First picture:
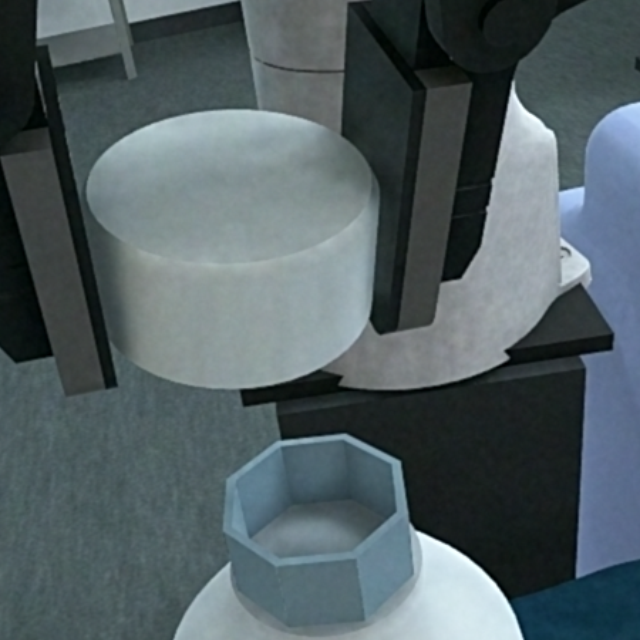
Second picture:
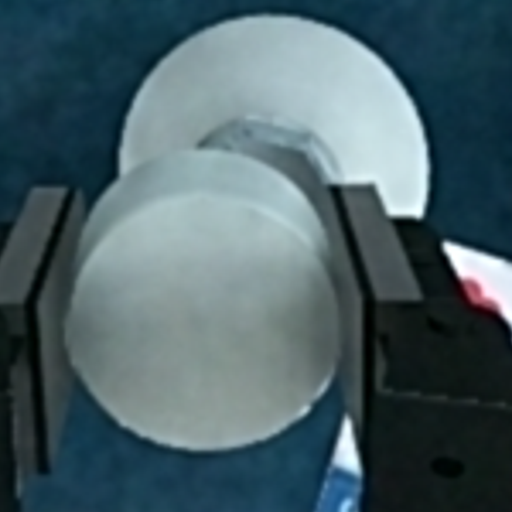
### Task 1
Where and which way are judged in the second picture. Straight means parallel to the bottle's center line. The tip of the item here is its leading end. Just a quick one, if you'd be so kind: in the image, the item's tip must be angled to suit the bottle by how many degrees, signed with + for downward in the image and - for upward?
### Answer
+9.6°
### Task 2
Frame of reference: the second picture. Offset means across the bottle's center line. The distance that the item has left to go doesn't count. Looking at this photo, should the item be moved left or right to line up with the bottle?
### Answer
It should be moved right.
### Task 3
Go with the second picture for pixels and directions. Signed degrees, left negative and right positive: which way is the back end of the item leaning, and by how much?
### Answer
+6.3°
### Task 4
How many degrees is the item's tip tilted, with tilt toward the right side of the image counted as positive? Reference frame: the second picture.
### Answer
-6.3°
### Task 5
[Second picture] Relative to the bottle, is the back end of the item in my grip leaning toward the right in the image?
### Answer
Yes
